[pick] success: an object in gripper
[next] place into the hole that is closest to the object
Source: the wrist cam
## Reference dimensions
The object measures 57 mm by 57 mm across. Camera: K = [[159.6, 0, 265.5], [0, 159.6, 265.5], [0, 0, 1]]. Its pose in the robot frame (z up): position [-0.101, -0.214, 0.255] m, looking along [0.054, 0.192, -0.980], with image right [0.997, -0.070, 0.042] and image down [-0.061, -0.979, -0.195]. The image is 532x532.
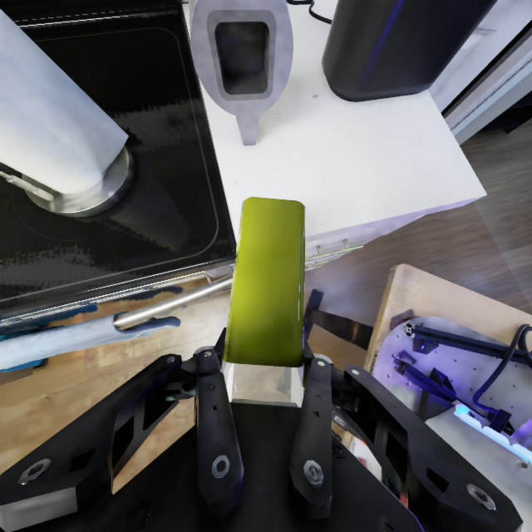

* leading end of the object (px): [272, 215]
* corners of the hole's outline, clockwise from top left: [212, 22], [270, 21], [267, 93], [224, 95]
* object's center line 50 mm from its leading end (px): [269, 262]
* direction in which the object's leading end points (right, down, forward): [0.07, -0.97, 0.24]
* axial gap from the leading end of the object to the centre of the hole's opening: 204.0 mm
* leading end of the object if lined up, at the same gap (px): [264, 214]
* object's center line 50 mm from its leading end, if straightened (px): [279, 262]
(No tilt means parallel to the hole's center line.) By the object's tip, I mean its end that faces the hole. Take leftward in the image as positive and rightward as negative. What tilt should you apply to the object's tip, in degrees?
11°
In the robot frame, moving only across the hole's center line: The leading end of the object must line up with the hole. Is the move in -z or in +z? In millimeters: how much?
+z, 3.6 mm
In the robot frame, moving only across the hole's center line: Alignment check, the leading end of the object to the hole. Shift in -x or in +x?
-x
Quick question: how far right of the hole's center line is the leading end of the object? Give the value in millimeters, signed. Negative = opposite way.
8.3
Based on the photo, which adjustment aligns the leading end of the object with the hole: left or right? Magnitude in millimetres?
left, 8.3 mm
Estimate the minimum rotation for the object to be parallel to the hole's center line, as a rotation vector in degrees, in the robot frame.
[2, 0, 11]
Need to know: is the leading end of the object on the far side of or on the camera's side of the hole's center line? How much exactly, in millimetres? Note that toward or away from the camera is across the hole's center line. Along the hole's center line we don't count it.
far side, 4.6 mm
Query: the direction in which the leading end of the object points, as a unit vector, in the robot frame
[0.14, 0.99, -0.04]
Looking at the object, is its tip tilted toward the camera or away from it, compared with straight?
away
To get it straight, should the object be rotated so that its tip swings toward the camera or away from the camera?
Toward the camera
